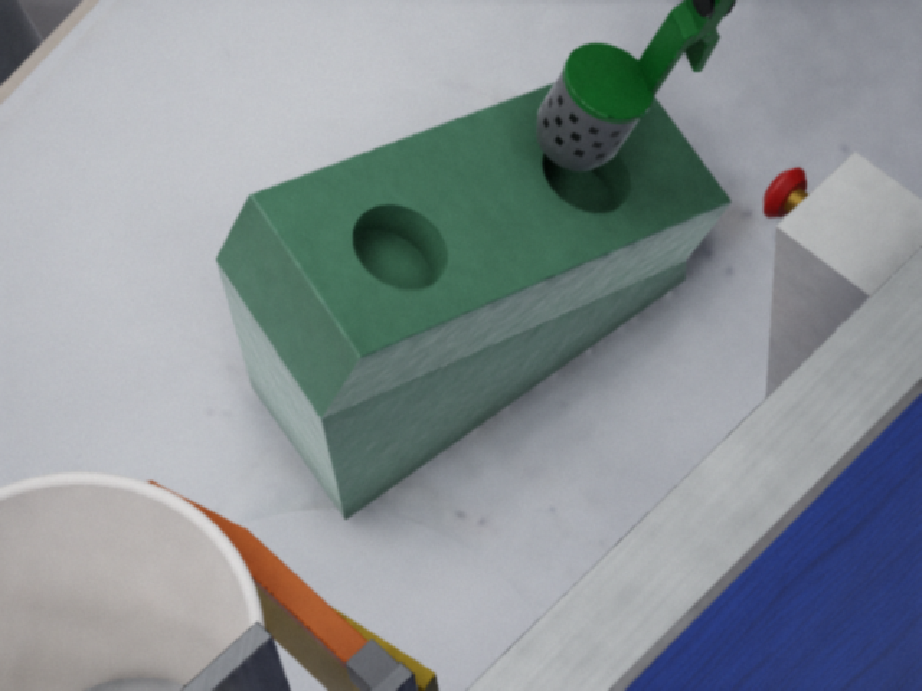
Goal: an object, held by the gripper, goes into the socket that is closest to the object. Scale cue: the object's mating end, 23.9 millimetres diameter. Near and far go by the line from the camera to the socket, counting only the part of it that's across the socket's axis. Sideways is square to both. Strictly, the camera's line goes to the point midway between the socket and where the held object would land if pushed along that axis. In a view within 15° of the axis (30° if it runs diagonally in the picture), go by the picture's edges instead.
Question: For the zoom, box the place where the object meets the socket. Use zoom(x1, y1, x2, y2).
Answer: zoom(400, 0, 740, 340)
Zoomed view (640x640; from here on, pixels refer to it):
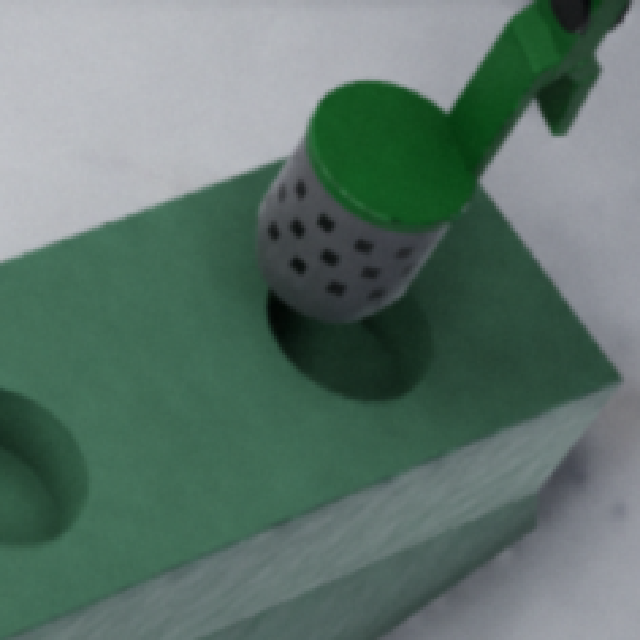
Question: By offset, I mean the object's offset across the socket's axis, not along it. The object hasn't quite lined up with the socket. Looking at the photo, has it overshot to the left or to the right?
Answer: It has overshot to the left.
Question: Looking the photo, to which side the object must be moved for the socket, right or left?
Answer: Right
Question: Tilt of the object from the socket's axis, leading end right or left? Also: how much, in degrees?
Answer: 1° right
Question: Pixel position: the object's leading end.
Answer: [320, 266]
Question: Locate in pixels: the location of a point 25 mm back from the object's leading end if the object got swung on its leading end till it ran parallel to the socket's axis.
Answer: [389, 163]
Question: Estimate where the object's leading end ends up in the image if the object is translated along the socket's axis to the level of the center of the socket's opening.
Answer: [292, 308]
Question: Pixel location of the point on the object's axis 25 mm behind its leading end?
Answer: [388, 161]
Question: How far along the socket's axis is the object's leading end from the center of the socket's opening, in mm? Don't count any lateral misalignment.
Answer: 10.7 mm
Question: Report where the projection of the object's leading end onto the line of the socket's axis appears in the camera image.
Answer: [379, 284]
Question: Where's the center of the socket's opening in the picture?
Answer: [350, 326]
